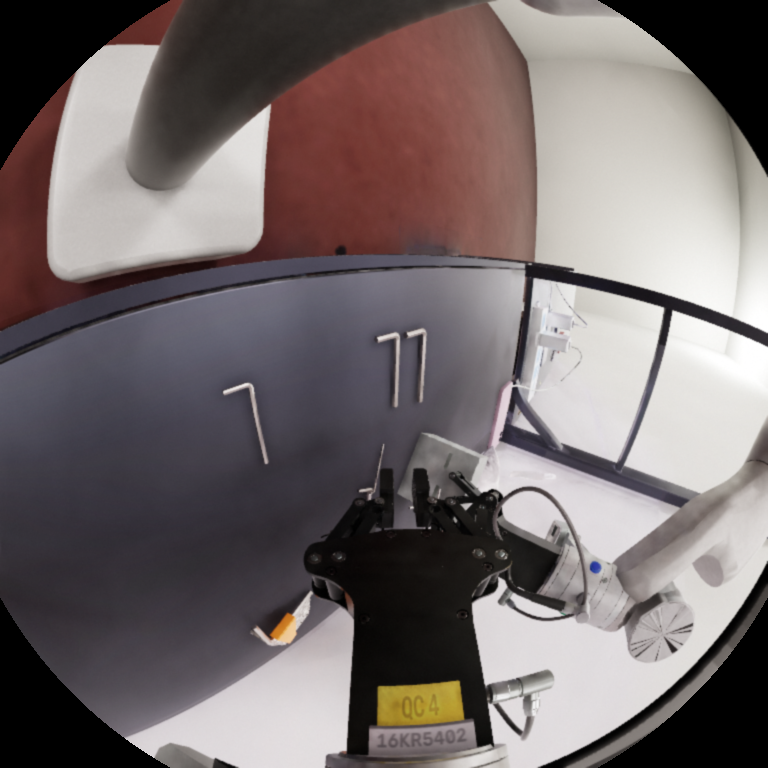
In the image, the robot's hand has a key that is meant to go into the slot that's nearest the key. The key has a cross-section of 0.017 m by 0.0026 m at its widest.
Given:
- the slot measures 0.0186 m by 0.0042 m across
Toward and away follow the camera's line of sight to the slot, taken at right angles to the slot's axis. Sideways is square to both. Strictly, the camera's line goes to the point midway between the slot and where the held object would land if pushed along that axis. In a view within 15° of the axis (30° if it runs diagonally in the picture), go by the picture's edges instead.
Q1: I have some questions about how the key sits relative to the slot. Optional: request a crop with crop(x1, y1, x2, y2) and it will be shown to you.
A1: crop(400, 450, 500, 550)
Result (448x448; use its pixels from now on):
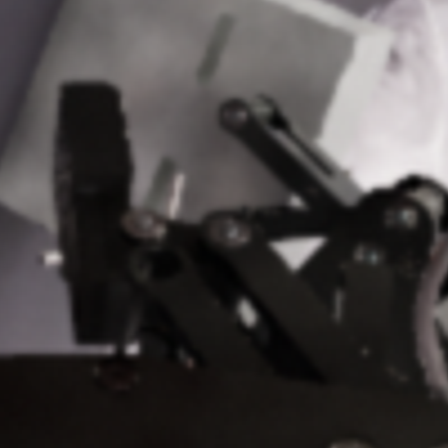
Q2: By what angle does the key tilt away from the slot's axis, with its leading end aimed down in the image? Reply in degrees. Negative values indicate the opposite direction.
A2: 3.9
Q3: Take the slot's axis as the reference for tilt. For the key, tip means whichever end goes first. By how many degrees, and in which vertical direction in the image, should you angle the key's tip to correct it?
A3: 3.9° up
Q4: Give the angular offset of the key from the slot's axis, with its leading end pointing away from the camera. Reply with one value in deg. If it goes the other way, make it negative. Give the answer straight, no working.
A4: -3.4
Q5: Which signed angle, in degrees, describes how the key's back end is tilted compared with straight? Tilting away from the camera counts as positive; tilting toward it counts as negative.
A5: +3.4°
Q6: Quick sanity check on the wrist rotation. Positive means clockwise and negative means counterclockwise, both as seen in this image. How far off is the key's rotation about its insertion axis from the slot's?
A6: -13.4°
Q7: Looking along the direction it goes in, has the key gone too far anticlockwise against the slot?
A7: Yes
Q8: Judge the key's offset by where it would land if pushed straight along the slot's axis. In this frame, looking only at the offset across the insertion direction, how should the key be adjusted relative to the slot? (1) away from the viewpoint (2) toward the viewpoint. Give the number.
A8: 1
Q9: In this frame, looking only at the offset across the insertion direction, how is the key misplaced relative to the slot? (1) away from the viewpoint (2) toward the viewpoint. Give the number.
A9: 2
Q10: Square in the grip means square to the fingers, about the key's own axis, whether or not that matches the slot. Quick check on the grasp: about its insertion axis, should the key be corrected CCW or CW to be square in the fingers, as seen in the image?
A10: CW
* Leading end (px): (174, 206)
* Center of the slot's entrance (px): (156, 192)
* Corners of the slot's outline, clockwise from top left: (162, 155), (177, 163), (148, 228), (135, 221)
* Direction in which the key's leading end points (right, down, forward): [0.62, 0.23, 0.75]
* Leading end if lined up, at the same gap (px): (150, 194)
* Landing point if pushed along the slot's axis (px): (179, 204)
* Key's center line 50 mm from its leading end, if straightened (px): (79, 235)
